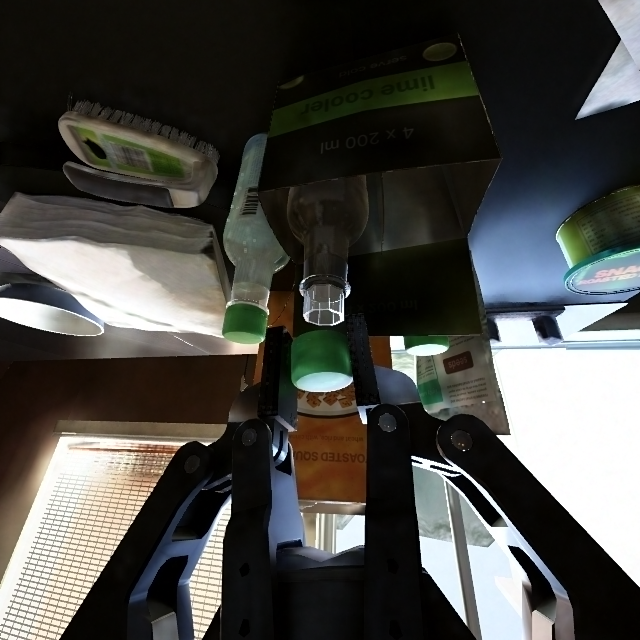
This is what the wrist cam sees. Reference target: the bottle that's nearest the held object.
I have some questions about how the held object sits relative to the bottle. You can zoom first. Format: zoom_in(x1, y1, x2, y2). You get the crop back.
zoom_in(270, 260, 410, 400)
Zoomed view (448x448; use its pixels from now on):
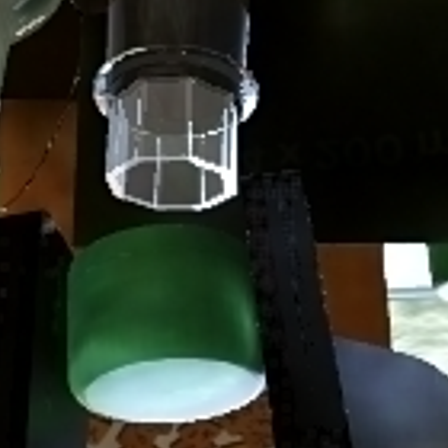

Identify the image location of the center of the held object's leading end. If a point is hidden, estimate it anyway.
(163, 273)

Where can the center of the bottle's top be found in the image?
(171, 184)

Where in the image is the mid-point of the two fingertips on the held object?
(158, 233)

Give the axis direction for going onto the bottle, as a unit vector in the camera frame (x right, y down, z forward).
[0.04, -0.91, 0.42]

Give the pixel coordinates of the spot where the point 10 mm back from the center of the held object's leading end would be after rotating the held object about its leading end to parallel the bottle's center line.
(160, 345)

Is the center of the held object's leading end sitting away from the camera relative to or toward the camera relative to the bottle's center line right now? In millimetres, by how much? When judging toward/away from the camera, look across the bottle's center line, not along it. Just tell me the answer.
8.6 mm toward

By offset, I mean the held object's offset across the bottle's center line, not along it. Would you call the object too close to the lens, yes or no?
Yes

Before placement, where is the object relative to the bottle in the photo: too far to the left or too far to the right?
It's too far to the left.

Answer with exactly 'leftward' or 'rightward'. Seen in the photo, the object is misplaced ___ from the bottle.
leftward

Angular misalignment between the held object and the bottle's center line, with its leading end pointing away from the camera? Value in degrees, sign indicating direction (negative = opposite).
10

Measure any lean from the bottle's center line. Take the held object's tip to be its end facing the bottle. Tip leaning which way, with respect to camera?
Away from the camera.

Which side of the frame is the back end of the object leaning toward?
Right

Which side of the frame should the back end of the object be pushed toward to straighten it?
Left
